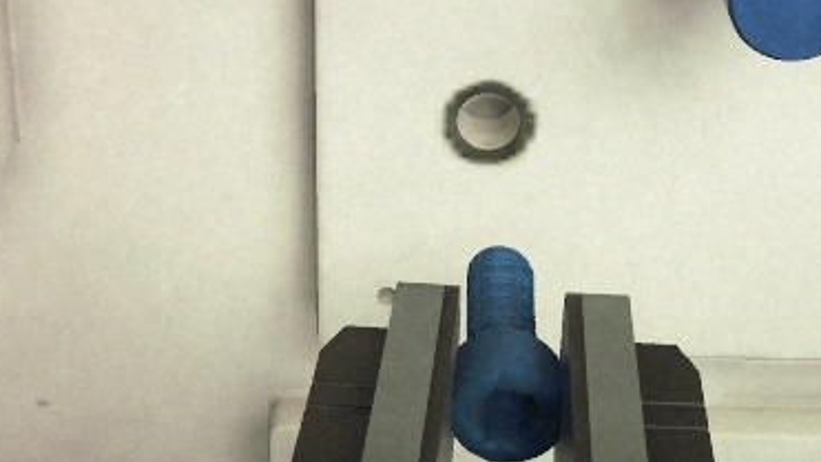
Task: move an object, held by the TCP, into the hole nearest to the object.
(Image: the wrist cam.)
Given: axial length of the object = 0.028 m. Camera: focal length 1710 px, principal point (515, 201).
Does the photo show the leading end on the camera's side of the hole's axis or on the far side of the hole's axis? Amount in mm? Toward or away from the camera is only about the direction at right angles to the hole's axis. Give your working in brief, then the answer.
Leading end at (500, 274), hole at (488, 123)
Gap along the axis ≈ 44.4 mm
Pushed straight in, it lands at (488, 105)
Its miss has a component of 18.4 px towards the camera
Scale that way ≈ 6.35 px/mm
Offset = 18.4 / 6.35 = 2.9 mm
Answer: 2.9 mm to the camera's side

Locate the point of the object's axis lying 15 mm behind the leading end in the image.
(504, 347)

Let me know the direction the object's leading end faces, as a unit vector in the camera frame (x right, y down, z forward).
[-0.04, -0.50, 0.86]

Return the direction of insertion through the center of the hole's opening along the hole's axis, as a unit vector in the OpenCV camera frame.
[-0.04, -0.50, 0.87]

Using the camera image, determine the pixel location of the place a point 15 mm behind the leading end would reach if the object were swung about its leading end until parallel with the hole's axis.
(505, 346)
